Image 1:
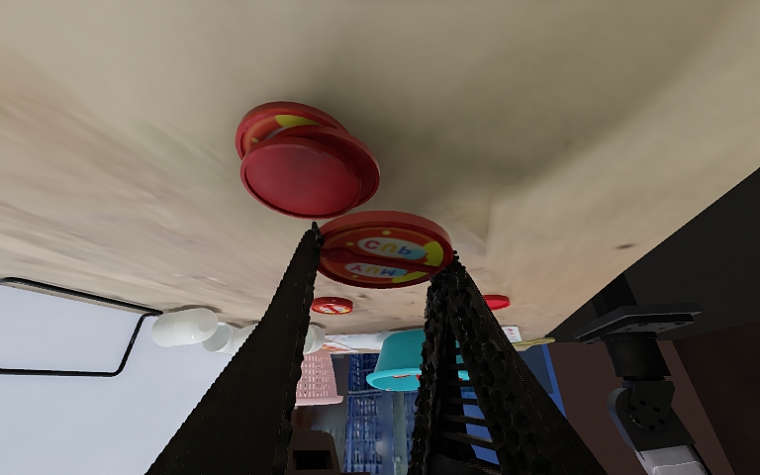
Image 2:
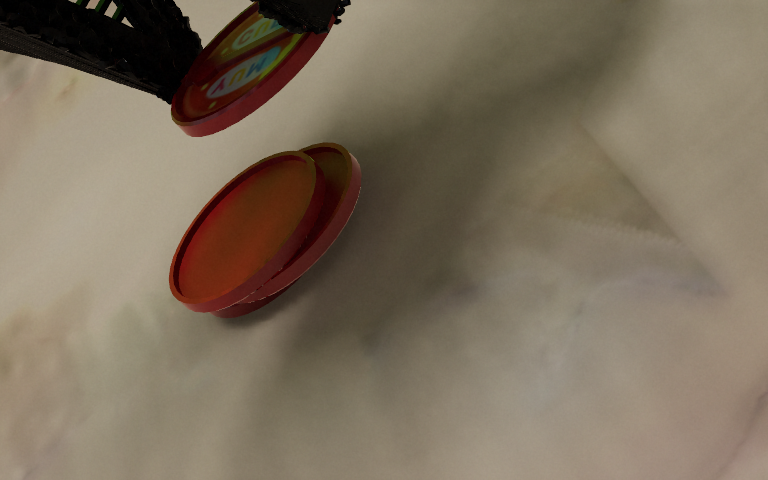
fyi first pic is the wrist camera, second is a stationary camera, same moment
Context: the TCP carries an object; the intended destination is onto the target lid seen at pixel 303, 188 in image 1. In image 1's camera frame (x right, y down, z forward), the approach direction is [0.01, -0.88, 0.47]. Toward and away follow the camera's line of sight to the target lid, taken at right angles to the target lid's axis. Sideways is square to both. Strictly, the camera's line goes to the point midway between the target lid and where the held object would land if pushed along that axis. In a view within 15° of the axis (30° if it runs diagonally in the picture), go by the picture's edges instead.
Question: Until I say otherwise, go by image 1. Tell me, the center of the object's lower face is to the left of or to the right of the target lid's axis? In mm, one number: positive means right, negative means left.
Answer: 32.4
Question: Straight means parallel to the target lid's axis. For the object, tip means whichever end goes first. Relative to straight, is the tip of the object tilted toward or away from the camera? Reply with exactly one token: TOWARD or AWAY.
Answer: AWAY
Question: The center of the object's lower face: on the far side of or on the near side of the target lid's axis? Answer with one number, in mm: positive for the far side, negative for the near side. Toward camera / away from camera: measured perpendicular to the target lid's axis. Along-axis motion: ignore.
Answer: -10.9
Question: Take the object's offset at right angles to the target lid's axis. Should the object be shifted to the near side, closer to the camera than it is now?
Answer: No
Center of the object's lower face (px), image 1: x=380, y=252
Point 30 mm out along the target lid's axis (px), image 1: x=292, y=251
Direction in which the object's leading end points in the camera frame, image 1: [0.00, -0.85, 0.53]
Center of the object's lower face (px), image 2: x=258, y=60
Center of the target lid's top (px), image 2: x=241, y=225
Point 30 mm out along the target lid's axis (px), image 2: x=160, y=150
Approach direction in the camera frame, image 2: [0.62, 0.61, 0.50]
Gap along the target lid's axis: 32.5 mm
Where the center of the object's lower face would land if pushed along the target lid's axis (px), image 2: x=343, y=146
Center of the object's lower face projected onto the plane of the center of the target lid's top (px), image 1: x=381, y=182
